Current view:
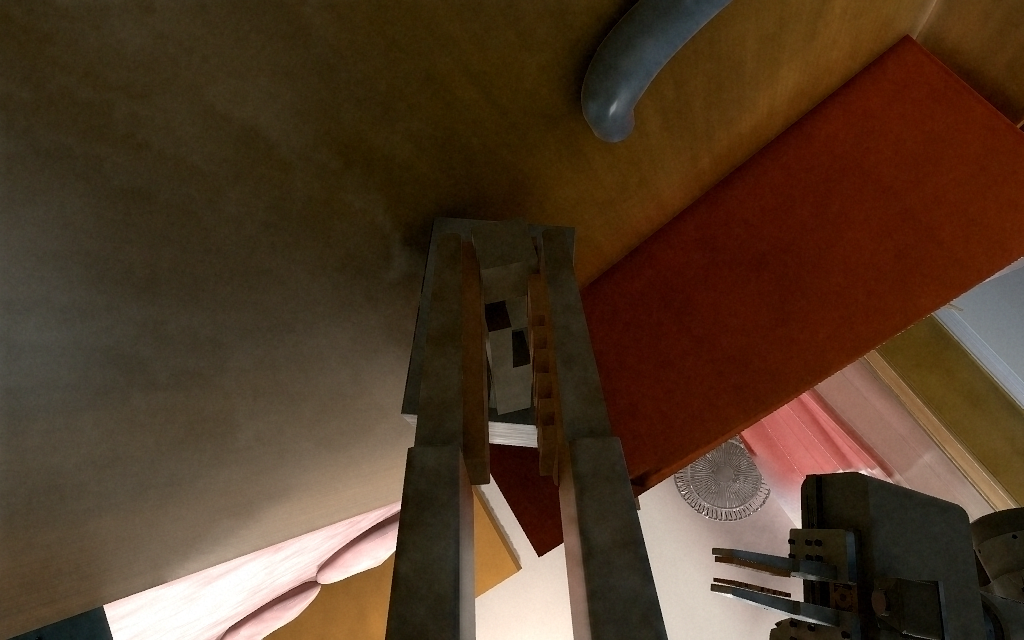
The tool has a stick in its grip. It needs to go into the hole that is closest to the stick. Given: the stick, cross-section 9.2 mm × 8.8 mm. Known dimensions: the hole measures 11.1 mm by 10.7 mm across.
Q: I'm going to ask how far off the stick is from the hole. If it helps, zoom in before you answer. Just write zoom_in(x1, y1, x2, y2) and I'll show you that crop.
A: zoom_in(430, 310, 560, 440)
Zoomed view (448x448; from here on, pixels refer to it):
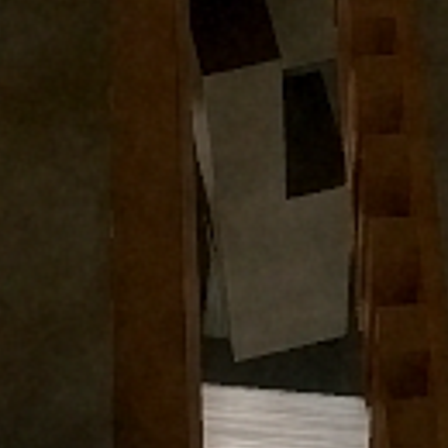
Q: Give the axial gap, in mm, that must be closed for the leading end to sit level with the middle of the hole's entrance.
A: Hard to tell from nearly end-on: probably 0 to 11 mm. A look from the side would settle it.
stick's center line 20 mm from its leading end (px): (273, 203)
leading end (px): (277, 298)
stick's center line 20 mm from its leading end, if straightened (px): (274, 236)
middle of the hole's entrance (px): (275, 277)
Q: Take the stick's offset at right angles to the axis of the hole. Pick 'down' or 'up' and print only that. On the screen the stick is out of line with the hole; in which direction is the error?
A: down
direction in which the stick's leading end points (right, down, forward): [0.01, 0.47, 0.88]
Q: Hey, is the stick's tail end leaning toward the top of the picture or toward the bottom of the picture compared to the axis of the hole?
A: up
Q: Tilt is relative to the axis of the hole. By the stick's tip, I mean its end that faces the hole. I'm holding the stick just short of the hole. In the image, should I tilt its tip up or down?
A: Up
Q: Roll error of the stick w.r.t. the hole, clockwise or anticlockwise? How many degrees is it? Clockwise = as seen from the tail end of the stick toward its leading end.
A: 19.1° anticlockwise
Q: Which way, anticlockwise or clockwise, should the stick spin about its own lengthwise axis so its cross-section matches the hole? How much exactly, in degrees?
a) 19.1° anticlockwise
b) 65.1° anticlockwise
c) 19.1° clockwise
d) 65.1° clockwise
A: c
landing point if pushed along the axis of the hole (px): (278, 303)
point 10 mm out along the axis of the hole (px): (274, 247)
